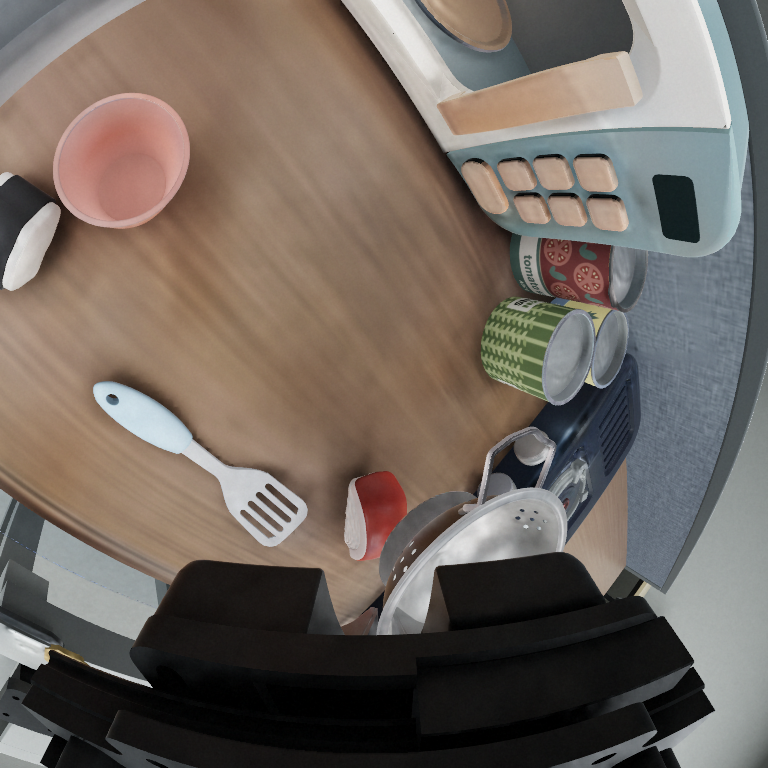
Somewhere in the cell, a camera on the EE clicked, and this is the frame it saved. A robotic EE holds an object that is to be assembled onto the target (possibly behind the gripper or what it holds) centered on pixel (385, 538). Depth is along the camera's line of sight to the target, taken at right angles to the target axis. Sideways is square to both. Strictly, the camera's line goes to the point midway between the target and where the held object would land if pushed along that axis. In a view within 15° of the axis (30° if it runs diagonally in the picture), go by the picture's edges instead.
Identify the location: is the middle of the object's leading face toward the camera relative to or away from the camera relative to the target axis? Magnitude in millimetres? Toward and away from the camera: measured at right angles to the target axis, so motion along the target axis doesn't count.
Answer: Toward, 14.9 mm

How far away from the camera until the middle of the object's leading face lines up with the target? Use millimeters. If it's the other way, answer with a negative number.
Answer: 14.9

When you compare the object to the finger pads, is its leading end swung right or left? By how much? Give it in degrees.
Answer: Left, 26 degrees

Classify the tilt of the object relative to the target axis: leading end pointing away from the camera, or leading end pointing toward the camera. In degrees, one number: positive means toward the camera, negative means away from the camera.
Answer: -7

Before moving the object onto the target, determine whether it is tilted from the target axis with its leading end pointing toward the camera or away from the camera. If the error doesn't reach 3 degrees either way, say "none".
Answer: Away

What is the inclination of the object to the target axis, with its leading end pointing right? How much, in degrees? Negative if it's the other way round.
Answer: 1

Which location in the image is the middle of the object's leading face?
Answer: (435, 545)

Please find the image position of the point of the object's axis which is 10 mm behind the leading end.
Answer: (447, 557)

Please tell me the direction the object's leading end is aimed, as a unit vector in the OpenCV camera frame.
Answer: [-0.45, -0.24, 0.86]

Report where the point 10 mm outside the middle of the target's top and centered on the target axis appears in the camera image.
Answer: (395, 548)

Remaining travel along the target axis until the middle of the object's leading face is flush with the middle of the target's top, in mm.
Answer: 35.4 mm

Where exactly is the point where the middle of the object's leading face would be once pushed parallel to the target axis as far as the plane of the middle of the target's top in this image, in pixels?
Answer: (394, 506)
